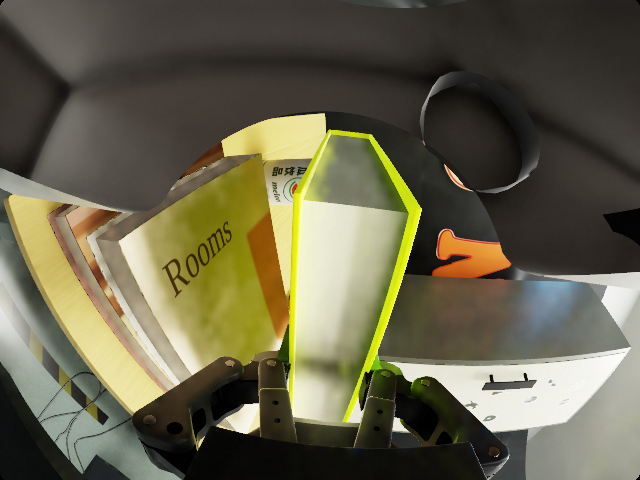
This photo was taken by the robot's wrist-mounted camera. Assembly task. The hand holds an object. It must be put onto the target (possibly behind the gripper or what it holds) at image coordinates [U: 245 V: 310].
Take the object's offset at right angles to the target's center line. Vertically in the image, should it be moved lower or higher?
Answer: Lower

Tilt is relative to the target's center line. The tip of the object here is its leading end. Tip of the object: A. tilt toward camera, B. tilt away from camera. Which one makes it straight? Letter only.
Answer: B

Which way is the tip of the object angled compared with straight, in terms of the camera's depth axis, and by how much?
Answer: Toward the camera, 13°

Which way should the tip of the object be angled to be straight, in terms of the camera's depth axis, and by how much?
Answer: Away from the camera, 13°

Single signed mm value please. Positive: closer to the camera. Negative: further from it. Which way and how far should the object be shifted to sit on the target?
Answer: -10.1
